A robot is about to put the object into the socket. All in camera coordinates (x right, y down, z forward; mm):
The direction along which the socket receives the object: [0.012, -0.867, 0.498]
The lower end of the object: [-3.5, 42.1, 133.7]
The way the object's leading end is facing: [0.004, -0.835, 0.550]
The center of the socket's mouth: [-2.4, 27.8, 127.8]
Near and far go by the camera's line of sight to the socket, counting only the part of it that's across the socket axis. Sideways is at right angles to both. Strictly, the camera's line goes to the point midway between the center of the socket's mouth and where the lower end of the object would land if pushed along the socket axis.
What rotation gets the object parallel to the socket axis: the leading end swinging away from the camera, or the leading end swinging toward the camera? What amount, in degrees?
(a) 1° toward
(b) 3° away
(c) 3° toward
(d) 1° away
c
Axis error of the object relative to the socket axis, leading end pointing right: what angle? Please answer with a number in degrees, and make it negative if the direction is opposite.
0
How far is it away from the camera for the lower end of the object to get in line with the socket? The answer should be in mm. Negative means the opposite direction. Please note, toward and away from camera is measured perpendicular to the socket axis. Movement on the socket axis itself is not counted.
-12.3
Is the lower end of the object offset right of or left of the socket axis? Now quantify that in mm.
left, 0.7 mm
